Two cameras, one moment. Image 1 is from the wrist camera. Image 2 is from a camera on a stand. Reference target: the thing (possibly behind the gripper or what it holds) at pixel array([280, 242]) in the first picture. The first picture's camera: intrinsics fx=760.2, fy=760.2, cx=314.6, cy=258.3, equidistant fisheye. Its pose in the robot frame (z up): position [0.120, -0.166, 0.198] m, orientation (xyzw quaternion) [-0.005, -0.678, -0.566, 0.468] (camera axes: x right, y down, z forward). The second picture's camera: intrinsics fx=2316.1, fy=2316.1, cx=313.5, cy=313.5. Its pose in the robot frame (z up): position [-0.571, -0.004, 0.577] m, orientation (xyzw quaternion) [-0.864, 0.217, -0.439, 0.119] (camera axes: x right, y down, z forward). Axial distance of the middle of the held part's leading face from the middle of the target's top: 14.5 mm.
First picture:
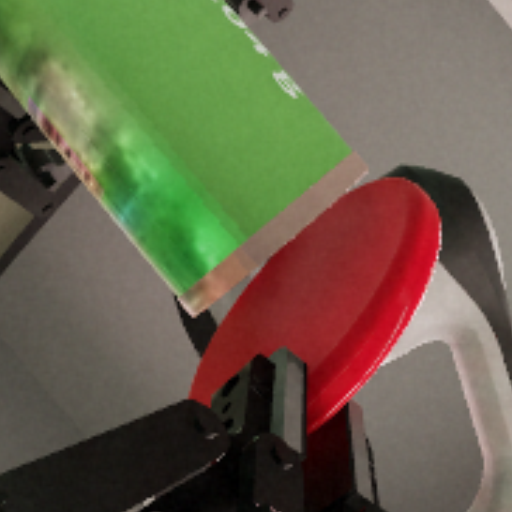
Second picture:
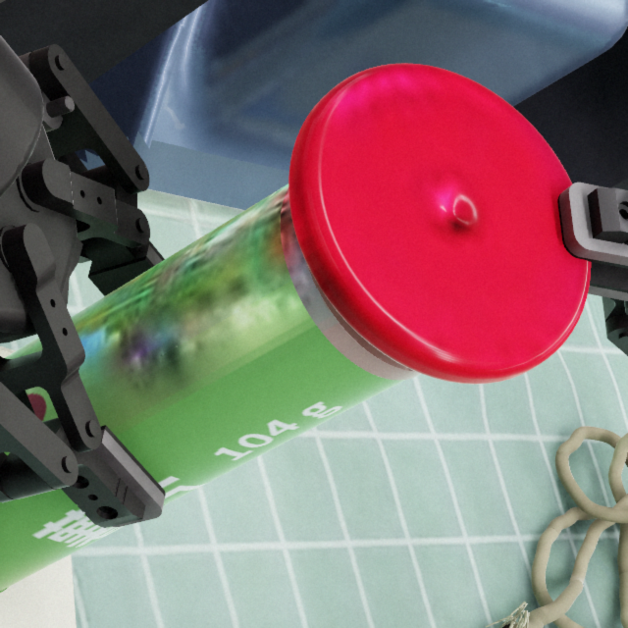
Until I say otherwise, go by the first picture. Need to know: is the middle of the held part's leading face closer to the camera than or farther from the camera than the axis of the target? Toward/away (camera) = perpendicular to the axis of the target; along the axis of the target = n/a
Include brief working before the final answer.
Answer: The first picture: leading end at (290,301), target at (280,242)
The second picture: leading end at (433,229), target at (380,262)
Let g be the gap along the axis, d the offset away from the first picture's camera, and s the offset to the right in the first picture
s ≈ -9.0 mm
In the first picture it looks 14.7 mm out along the axis: 1.0 g - 0.03 d = 14.7
In the second picture it looks -1.0 mm across the axis (down is positive): -0.82 d + 0.58 s = -1.0
Solving: g = 14.5 mm, d = -5.1 mm
So: closer
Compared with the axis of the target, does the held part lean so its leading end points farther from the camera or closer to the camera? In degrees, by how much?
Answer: 14° closer
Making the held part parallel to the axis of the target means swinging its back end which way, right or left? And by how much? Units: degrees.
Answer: 9° left
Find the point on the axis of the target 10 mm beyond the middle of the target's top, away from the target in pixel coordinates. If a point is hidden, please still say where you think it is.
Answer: (302,268)
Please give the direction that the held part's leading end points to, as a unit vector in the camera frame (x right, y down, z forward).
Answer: [-0.72, -0.62, -0.32]
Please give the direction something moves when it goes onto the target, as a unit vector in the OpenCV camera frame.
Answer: [-0.64, -0.76, -0.08]
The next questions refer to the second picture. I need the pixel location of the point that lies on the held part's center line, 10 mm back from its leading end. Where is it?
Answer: (451,214)
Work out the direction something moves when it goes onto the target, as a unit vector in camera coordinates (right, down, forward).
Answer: [-0.71, 0.40, 0.59]
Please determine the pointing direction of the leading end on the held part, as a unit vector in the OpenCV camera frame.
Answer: [-0.49, 0.39, 0.78]
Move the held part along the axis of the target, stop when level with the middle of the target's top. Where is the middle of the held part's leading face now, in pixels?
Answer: (396,249)
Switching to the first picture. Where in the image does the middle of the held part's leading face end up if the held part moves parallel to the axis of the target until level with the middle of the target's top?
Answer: (257,262)
